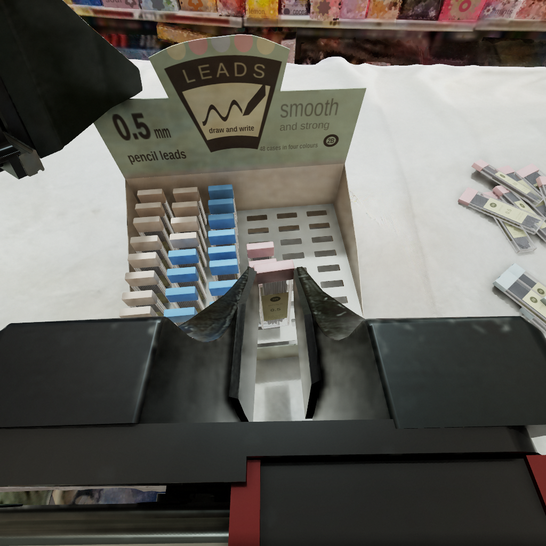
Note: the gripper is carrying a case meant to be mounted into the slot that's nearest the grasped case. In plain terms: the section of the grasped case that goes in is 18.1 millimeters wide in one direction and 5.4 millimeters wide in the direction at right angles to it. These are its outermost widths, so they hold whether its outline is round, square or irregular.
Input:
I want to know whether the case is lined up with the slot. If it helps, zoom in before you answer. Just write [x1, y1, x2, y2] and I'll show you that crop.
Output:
[220, 260, 330, 370]
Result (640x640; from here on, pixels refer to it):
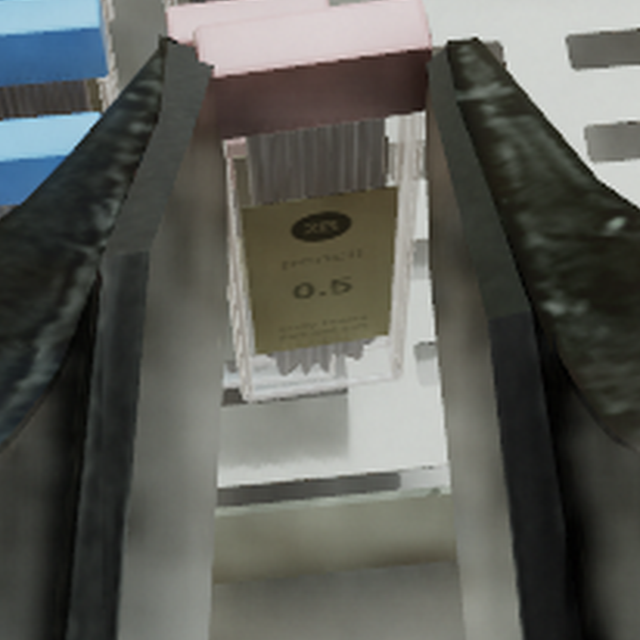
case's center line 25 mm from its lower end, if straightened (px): x=321, y=281
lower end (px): x=320, y=371
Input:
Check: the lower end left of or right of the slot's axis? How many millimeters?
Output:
5.2 mm right
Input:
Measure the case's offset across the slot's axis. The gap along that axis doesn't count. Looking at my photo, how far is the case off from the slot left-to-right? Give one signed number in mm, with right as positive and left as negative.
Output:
+5.2 mm
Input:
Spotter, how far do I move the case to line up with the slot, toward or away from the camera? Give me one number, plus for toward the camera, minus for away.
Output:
-6.3 mm
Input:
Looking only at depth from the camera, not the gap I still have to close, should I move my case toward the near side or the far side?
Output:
Toward the far side.
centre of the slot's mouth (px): x=275, y=378
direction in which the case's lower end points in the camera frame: [0.01, 0.49, 0.87]
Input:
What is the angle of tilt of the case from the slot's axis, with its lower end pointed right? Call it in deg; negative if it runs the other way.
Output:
+0.9
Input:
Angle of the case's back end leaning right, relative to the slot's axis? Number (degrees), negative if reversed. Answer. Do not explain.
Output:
-0.9
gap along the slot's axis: 19.0 mm
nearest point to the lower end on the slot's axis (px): x=273, y=319
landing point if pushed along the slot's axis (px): x=319, y=427
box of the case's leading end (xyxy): [237, 337, 403, 405]
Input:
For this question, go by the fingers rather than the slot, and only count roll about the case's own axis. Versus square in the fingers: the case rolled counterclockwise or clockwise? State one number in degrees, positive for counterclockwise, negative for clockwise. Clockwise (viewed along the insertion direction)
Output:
+7.8
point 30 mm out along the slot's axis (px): x=271, y=280
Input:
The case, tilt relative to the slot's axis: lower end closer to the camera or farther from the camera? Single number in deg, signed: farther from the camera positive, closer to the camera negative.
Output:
+0.2
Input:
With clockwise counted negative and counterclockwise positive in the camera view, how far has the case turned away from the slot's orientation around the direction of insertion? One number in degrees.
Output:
+2.9°
